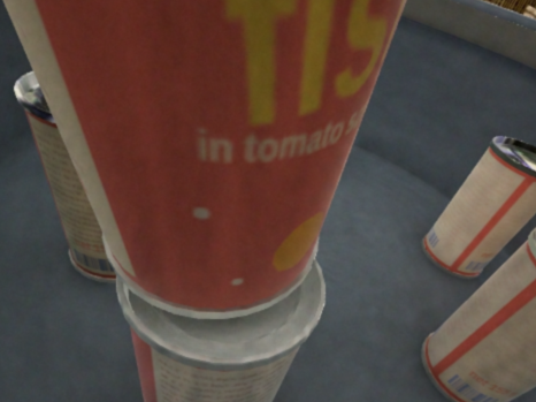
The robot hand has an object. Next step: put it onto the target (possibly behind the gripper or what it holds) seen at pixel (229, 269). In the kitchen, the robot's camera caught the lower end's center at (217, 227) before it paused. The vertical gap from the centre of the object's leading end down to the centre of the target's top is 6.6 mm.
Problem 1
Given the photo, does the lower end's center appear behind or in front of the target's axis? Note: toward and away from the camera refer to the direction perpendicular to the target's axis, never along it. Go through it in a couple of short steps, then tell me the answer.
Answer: Lower end at (217, 227), target at (229, 269)
Gap along the axis ≈ 6.6 mm
Pushed straight on, it lands at (215, 246)
Its miss has a component of 20.9 px away from the viewer
Scale that way ≈ 2.76 px/mm
Offset = 20.9 / 2.76 = 7.6 mm
Answer: behind

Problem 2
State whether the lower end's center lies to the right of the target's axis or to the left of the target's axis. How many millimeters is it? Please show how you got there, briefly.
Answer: Lower end at (217, 227), target at (229, 269)
Gap along the axis ≈ 6.6 mm
Pushed straight on, it lands at (215, 246)
Its miss has a component of 16.6 px to the left
Scale that way ≈ 3.96 px/mm
Offset = 16.6 / 3.96 = 4.2 mm
Answer: 4.2 mm left

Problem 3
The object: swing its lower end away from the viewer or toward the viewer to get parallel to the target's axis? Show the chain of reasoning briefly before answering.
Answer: If it were straight, the object would be seen about 50° from end-on
It's seen about 42° from end-on
Its top leans 50 - 42 = 8° toward the viewer, so its lower end points away from the viewer
Answer: toward

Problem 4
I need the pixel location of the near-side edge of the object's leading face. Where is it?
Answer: (204, 320)

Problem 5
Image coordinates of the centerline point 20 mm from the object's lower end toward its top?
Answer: (217, 161)

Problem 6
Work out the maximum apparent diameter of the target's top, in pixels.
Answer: 212

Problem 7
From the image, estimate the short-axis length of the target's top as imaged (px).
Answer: 155

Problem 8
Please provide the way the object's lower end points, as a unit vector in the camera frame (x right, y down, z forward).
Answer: [-0.17, 0.57, 0.80]
